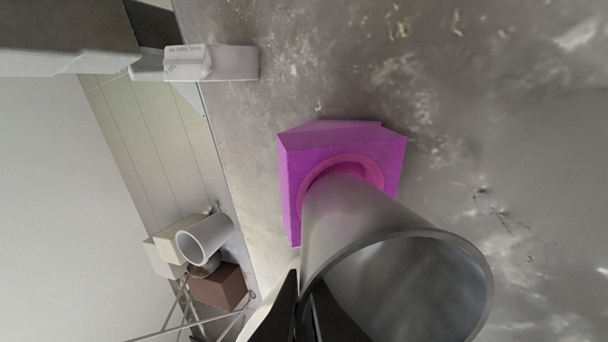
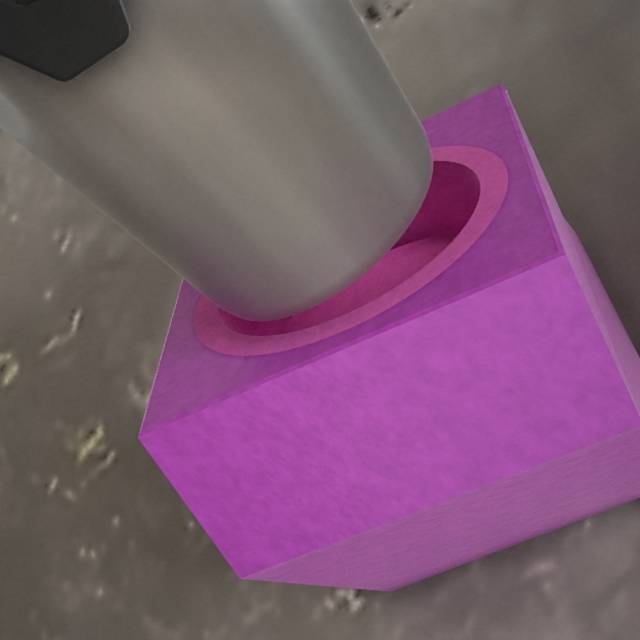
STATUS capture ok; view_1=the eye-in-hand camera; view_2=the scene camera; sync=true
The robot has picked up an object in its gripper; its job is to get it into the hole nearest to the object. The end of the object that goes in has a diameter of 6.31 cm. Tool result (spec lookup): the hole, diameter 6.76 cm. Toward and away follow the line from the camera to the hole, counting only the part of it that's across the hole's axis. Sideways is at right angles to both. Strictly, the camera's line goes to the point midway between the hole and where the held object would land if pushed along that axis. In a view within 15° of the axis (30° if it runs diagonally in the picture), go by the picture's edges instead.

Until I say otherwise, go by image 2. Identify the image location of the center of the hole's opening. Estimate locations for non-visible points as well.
(345, 243)
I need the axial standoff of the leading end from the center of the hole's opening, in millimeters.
10 mm
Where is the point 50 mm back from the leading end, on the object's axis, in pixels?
(181, 55)
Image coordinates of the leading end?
(324, 223)
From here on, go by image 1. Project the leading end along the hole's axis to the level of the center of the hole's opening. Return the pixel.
(333, 198)
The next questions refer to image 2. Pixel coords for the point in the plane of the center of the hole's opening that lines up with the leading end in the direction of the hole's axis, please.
(344, 258)
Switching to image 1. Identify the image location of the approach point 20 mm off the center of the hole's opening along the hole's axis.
(352, 211)
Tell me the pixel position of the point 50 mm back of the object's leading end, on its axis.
(358, 243)
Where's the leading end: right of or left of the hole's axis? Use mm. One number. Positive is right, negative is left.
-6
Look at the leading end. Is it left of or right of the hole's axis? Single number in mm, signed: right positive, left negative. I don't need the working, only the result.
-6
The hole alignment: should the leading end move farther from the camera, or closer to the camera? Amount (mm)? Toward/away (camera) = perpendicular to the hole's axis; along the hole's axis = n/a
farther, 4 mm
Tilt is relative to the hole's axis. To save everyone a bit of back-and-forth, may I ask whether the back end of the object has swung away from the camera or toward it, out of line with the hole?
Toward
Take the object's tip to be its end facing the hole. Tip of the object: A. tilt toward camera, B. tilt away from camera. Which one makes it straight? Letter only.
A
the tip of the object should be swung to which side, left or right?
left
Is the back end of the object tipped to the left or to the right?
left
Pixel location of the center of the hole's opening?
(342, 197)
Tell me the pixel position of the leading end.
(338, 205)
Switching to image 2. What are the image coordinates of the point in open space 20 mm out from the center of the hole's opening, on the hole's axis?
(305, 171)
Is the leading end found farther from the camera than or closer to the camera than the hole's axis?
closer
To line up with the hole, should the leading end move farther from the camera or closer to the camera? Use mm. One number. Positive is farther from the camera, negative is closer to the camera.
7
